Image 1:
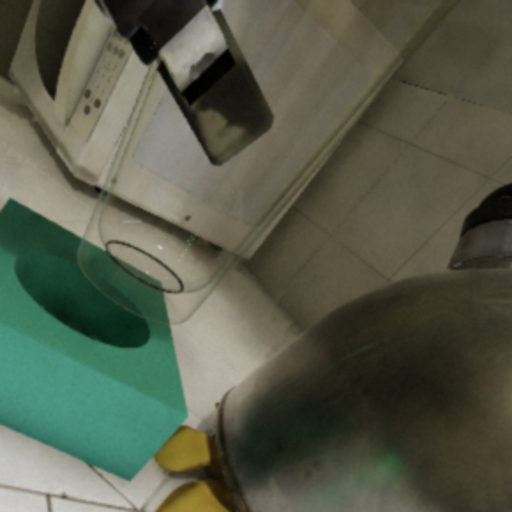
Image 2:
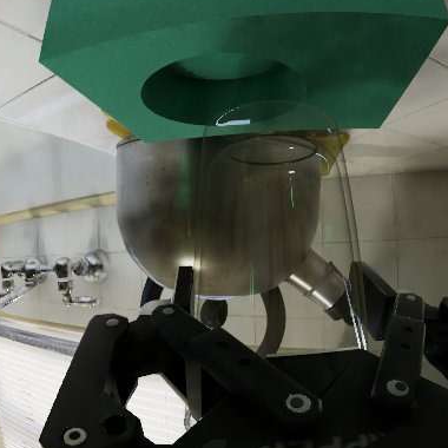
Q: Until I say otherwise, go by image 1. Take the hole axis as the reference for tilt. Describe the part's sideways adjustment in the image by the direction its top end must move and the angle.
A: Right, 2°
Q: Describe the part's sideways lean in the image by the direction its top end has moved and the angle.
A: Left, 2°
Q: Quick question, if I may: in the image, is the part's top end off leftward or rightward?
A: It is off 2° leftward.
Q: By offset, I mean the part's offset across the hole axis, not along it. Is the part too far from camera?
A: Yes
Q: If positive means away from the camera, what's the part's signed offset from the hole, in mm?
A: +22 mm
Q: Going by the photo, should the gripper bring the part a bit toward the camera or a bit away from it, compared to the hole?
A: A bit toward the camera, 22 mm.
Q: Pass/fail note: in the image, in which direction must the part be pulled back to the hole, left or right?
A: Left
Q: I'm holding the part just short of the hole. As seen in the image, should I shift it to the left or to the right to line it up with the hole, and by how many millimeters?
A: To the left, 17 mm
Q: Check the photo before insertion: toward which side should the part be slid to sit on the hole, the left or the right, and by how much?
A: The left, 17 mm
